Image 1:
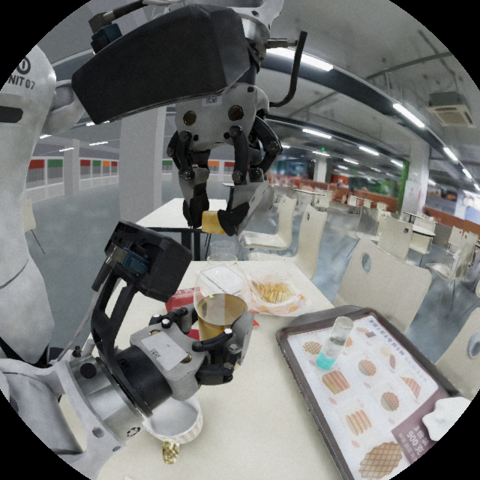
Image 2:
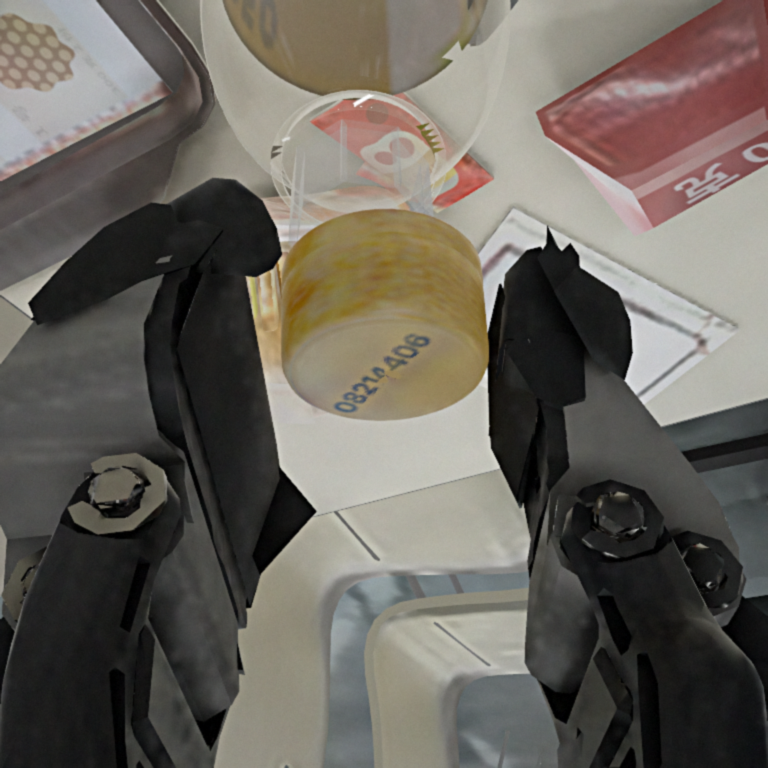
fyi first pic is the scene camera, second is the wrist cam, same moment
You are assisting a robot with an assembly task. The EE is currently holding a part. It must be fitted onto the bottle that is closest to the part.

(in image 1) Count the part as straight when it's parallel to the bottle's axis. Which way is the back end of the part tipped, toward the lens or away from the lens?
Away from the lens
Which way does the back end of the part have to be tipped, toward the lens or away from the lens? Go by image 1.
Toward the lens
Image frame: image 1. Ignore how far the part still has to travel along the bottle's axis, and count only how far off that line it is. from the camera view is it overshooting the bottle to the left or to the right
to the left
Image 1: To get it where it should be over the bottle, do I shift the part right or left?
right
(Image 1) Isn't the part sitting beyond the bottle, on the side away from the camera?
No
